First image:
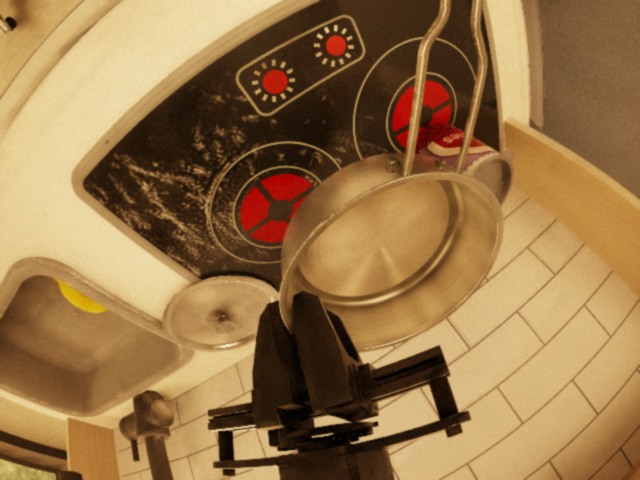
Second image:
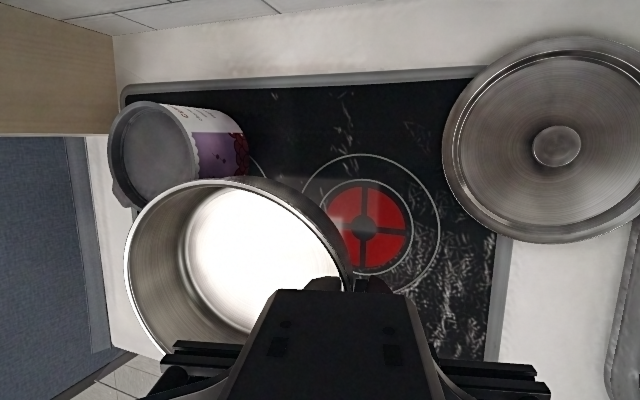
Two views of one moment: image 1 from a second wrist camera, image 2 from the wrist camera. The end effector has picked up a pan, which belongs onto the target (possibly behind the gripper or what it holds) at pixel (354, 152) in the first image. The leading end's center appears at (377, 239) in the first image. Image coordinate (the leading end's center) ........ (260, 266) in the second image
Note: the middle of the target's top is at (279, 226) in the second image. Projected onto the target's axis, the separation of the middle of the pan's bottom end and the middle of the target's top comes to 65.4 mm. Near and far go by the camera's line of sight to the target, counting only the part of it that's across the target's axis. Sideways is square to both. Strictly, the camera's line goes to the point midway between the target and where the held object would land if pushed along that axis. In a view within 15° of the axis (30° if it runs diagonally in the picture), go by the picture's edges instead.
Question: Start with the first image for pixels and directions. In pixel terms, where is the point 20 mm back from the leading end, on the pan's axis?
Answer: (395, 269)
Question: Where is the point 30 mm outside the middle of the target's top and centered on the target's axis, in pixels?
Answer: (379, 174)
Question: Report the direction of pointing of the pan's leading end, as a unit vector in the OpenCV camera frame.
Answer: [-0.23, -0.62, 0.75]
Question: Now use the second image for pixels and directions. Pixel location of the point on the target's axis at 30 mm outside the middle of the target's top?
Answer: (256, 238)
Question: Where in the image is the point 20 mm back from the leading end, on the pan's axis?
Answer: (241, 288)
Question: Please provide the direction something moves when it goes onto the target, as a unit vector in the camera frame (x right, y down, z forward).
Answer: [0.35, -0.18, 0.92]
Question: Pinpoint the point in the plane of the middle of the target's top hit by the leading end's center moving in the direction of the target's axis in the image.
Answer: (312, 229)
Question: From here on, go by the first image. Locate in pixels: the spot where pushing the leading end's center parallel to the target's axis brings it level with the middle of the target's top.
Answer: (322, 173)
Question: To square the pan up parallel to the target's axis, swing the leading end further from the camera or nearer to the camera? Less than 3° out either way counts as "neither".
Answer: Nearer
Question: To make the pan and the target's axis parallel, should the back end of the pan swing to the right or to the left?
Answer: Right
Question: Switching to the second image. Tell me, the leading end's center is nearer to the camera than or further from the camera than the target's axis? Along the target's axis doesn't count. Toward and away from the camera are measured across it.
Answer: Nearer
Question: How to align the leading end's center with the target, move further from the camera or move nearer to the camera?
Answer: Further
